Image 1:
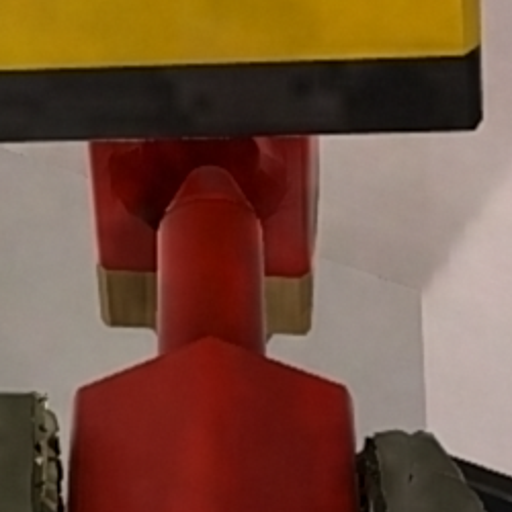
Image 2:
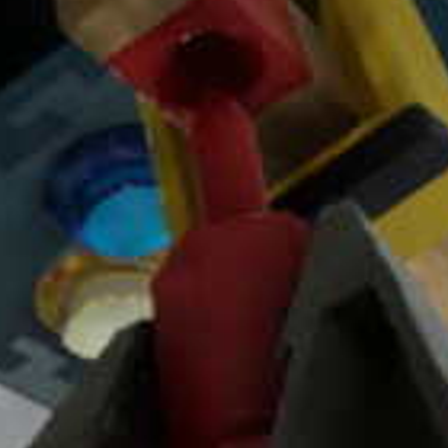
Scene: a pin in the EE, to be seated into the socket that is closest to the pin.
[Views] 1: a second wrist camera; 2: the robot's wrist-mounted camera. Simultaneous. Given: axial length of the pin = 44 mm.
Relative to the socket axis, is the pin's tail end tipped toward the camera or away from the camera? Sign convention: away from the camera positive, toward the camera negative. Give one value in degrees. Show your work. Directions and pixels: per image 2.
If it were straight, the pin would be seen about 47° from end-on
It's seen about 48° from end-on
Its tail end leans 48 - 47 = 1° away from the camera, so its leading end points toward the camera
Answer: +1
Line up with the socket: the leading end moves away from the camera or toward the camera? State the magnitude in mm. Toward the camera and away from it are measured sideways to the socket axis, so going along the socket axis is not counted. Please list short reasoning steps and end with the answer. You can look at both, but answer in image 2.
Image 2: leading end at [215, 98], socket at [209, 71]
Image 1: leading end at [209, 179], socket at [197, 175]
Let g be the gap along the axis, d the offset away from image 2's camera, and s the offset to the right in image 2
s ≈ -0.2 mm
In image 2 it looks 3.1 mm out along the axis: 0.72 g + 0.7 d = 3.1
In image 1 it looks 0.1 mm out along the axis: 0.69 g - 0.69 d - 0.21 s = 0.1
Solving: g = 2.2 mm, d = 2.1 mm
Answer: toward, 2.1 mm
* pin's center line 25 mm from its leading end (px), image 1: [212, 467]
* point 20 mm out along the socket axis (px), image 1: [172, 390]
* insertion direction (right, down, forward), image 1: [0.13, -0.66, 0.74]
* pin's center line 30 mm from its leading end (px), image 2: [255, 334]
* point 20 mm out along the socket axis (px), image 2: [249, 209]
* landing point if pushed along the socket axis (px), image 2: [211, 84]
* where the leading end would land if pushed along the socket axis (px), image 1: [211, 157]
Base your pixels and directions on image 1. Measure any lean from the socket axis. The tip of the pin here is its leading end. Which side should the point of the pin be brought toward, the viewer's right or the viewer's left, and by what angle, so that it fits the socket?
The viewer's right, 5°
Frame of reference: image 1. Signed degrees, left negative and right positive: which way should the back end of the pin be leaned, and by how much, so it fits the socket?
-5°
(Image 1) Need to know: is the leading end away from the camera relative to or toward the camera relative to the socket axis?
toward
